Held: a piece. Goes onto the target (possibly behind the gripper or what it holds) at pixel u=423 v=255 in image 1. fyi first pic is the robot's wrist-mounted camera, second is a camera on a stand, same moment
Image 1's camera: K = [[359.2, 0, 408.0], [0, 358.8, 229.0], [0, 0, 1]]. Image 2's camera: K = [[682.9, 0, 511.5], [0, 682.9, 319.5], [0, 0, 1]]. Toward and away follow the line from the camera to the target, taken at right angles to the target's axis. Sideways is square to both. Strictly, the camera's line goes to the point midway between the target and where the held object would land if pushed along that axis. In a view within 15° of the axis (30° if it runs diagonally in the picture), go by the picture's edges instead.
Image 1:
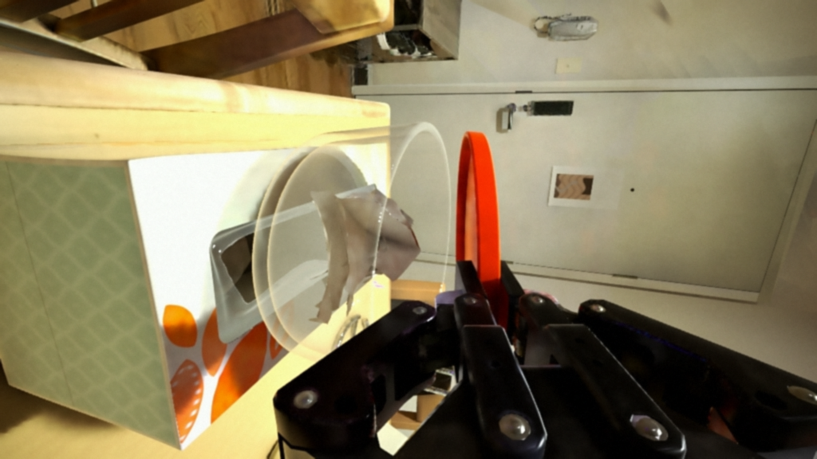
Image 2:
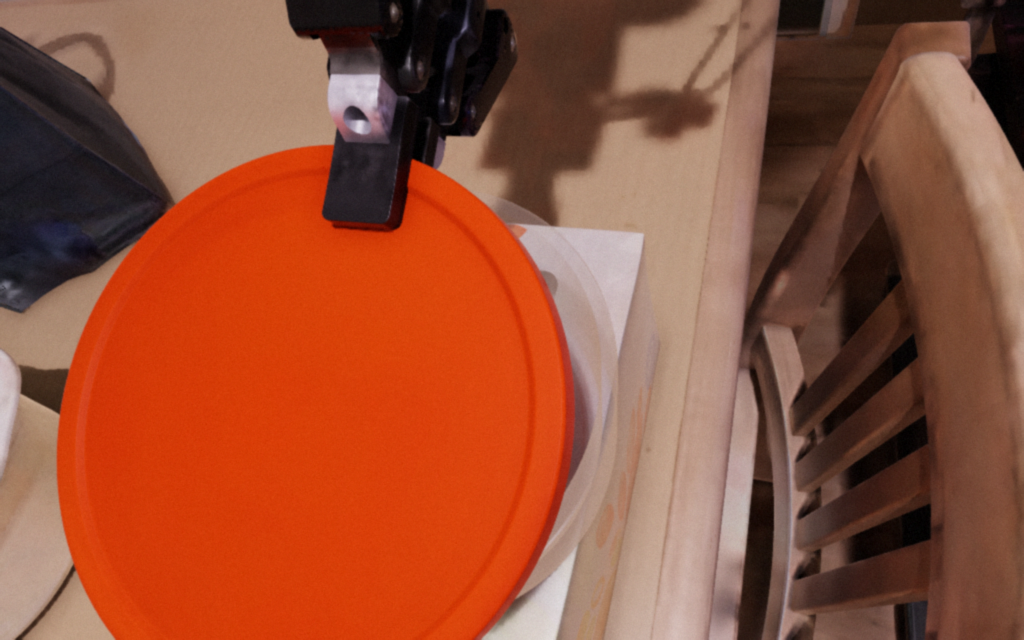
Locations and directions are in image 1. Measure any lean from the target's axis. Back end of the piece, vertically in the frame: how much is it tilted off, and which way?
7°, up

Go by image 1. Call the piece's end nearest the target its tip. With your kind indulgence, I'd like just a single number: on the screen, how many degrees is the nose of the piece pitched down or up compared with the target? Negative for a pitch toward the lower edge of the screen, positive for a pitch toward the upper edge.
-7°

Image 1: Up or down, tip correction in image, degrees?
Up 7°

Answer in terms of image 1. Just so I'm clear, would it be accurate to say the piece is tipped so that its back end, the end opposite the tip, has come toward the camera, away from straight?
No

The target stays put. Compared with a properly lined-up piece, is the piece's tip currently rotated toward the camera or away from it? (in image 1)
The tip is rotated 13° toward the camera.

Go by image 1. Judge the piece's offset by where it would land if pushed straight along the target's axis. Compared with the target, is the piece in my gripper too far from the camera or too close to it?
It's too far from the camera.

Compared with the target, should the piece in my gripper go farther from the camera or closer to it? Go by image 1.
It should go closer to the camera.
